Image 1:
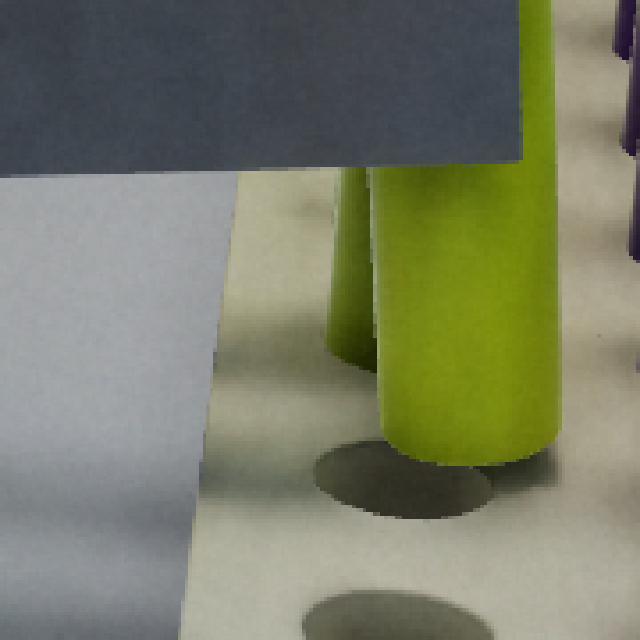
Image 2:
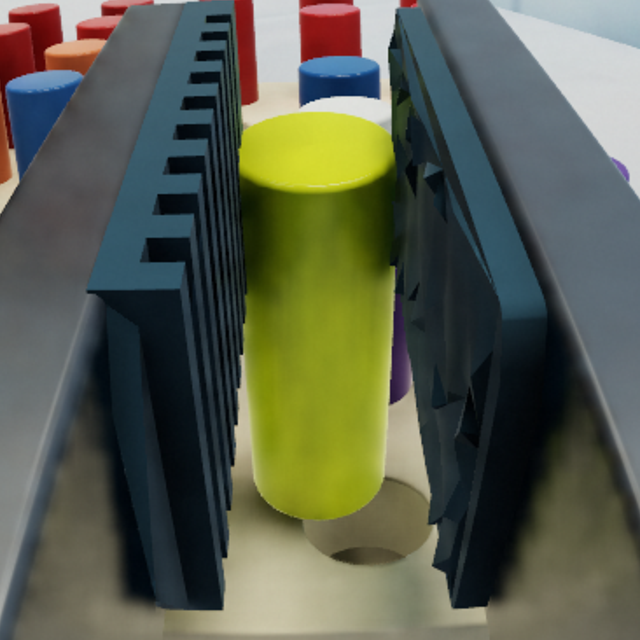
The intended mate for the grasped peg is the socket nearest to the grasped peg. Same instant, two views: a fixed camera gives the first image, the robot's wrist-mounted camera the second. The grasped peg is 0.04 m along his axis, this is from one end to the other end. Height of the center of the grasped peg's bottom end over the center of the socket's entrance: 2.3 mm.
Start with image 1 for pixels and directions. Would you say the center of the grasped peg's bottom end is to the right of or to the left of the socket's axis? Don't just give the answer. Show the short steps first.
Leading end at [472, 430], socket at [404, 477]
Gap along the axis ≈ 2.3 mm
Pushed straight in, it lands at [469, 455]
Its miss has a component of 62.5 px right
Scale that way ≈ 12.78 px/mm
Offset = 62.5 / 12.78 = 4.9 mm
Answer: Right
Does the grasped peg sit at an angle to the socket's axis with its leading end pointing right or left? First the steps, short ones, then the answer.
Leading end at [472, 430]
20 mm back along its center line: [463, 193]
If it were straight, that would be at [497, 194]
The difference has a component of 33.6 px left
At about 13.05 px/mm, that's 33.6 / 13.05 = 2.6 mm
Its upper end leans asin(2.6 / 20) = 7° that way, so its leading end points right
Answer: Right
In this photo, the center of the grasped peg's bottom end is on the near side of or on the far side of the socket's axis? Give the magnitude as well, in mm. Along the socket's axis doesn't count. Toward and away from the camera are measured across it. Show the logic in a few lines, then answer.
Image 1: leading end at [472, 430], socket at [404, 477]
Image 2: leading end at [318, 472], socket at [368, 516]
Let g be the gap along the axis, d the offset away from image 1's camera, and s the offset to the right in image 1
s ≈ 4.9 mm
In image 1 it looks 4.3 mm out along the axis: 0.91 g + 0.42 d = 4.3
In image 2 it looks -5.6 mm across the axis (right is positive): -1.0 d - 0.05 s = -5.6
Solving: g = 2.3 mm, d = 5.4 mm
Answer: Far side, 5.4 mm
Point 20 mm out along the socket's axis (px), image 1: [428, 240]
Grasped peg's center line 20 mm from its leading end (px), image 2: [317, 334]
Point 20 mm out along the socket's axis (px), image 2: [371, 364]
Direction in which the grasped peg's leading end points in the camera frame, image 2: [0.06, 0.88, 0.46]
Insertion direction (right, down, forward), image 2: [0.06, 0.94, 0.34]
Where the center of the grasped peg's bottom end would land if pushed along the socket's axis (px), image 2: [319, 487]
